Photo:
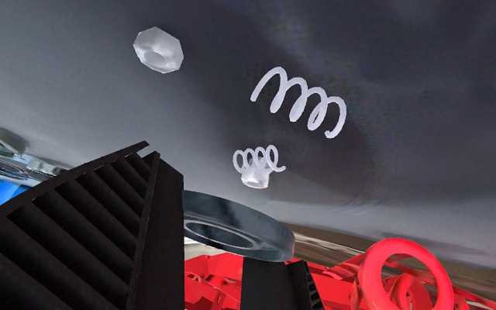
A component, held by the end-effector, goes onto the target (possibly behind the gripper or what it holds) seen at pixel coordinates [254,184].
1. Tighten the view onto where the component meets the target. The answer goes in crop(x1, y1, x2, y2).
crop(120, 70, 360, 310)
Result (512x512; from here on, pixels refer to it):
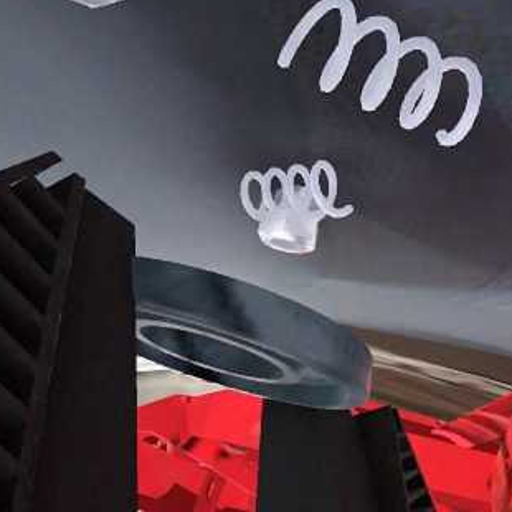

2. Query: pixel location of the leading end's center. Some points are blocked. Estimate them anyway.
(221, 322)

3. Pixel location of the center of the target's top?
(286, 244)

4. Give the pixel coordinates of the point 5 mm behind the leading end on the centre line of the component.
(211, 354)

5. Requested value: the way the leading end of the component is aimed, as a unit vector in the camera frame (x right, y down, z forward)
[0.27, -0.85, 0.46]

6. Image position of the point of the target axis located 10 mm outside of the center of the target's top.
(273, 304)

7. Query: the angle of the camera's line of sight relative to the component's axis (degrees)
77 degrees

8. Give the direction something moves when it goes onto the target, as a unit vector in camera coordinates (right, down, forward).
[0.22, -0.90, 0.38]

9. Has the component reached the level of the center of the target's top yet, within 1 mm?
no

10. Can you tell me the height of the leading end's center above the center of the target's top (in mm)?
15 mm

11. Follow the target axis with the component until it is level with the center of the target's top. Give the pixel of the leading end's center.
(244, 233)

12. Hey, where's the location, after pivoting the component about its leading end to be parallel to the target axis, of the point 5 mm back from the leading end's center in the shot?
(213, 355)

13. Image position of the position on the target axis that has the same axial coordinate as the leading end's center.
(267, 333)

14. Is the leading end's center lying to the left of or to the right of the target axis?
left

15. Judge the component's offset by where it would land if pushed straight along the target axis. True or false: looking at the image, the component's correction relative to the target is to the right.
True

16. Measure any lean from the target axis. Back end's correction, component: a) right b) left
a

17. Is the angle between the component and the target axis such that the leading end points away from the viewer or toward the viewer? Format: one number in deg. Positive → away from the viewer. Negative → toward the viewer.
+5

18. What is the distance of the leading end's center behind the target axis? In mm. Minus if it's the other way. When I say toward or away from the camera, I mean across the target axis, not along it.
0
